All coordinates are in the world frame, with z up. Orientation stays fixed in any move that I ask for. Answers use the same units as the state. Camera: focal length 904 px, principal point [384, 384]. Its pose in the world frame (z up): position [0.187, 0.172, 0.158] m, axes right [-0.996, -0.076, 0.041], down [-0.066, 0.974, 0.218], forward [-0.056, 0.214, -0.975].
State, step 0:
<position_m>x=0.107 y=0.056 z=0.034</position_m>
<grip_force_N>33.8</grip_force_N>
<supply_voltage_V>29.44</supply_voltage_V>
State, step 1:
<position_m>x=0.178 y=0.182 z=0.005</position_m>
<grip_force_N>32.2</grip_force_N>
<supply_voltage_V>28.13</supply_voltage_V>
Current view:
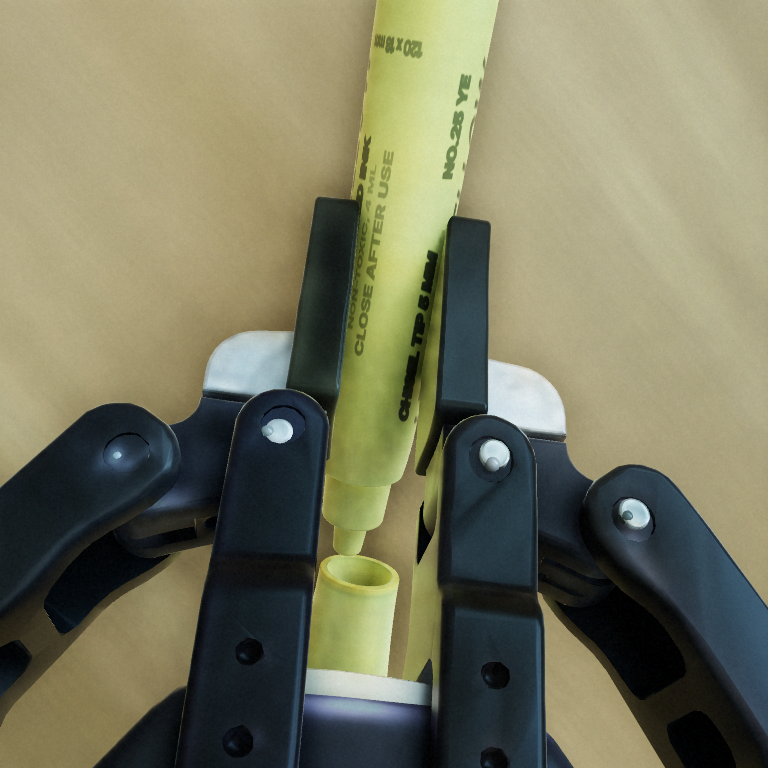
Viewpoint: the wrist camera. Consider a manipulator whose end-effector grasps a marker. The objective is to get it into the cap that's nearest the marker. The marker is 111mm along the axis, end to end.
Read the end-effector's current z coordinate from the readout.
0.005
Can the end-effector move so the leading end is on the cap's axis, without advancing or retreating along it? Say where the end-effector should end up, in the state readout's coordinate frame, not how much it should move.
x=0.175 y=0.182 z=0.004
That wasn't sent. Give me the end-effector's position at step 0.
x=0.107 y=0.056 z=0.034
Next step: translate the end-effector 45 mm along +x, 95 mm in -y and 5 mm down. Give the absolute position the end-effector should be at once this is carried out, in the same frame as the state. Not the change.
x=0.223 y=0.087 z=0.000
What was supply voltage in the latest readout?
28.13 V
